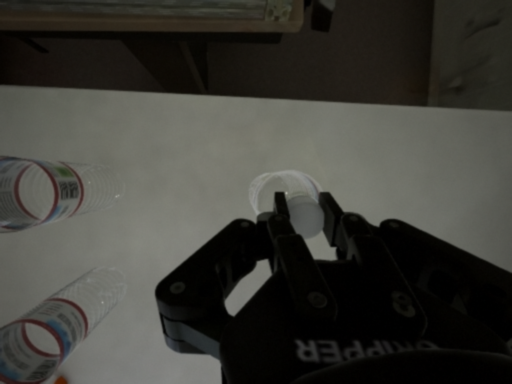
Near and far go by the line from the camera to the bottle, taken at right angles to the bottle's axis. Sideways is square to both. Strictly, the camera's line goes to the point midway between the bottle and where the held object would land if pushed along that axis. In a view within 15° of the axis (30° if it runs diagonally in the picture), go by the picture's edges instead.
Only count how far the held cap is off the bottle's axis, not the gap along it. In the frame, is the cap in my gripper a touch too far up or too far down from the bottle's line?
down
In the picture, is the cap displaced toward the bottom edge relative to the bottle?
Yes
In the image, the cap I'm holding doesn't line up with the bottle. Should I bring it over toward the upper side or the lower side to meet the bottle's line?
upper
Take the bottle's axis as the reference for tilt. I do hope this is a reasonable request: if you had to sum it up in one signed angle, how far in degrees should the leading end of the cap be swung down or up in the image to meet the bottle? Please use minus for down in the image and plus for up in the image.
-14°
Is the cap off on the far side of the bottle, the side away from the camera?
No
